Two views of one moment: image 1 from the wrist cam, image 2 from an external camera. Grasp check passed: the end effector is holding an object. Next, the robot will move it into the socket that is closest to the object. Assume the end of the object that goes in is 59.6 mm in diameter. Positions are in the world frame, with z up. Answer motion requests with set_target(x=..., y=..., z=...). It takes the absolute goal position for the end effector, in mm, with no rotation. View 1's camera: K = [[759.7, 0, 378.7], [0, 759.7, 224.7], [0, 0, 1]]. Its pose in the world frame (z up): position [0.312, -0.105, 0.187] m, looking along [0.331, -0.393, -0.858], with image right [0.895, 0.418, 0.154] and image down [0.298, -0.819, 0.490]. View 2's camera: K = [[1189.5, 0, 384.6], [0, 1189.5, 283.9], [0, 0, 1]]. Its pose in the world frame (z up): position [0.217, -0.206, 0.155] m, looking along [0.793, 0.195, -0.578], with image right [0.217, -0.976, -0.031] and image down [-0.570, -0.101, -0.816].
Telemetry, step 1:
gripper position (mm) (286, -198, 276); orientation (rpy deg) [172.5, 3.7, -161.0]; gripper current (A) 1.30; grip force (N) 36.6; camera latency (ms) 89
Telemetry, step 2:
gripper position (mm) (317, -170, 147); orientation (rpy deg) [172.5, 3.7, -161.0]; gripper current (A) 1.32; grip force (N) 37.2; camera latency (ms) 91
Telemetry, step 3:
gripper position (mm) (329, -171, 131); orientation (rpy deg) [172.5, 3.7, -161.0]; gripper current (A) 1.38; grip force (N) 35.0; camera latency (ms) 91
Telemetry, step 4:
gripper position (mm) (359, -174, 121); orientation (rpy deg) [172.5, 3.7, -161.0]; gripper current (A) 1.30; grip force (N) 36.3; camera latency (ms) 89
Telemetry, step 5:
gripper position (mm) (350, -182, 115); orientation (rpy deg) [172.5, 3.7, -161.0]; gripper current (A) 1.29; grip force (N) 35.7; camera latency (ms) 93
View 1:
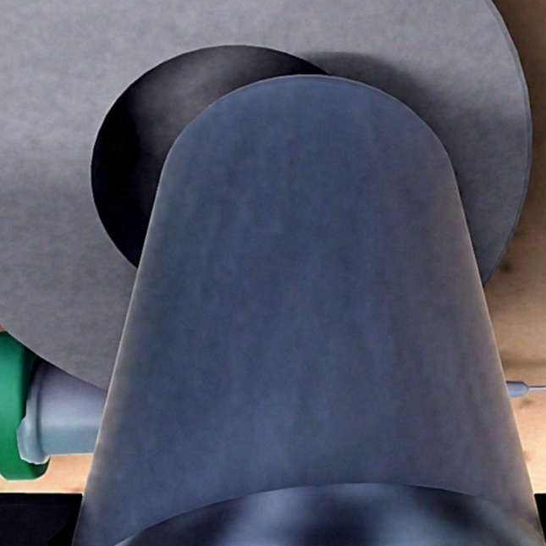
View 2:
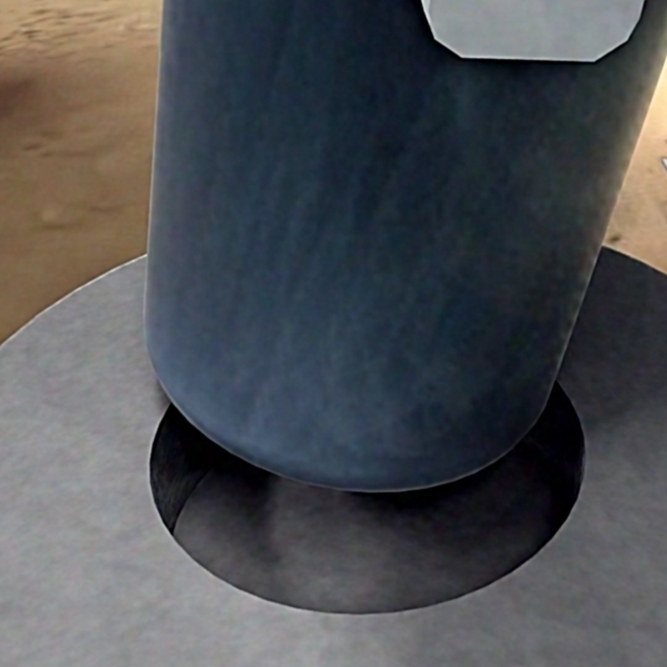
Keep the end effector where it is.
set_target(x=350, y=-182, z=115)

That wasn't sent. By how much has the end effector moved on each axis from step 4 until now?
(-9, -8, -6)
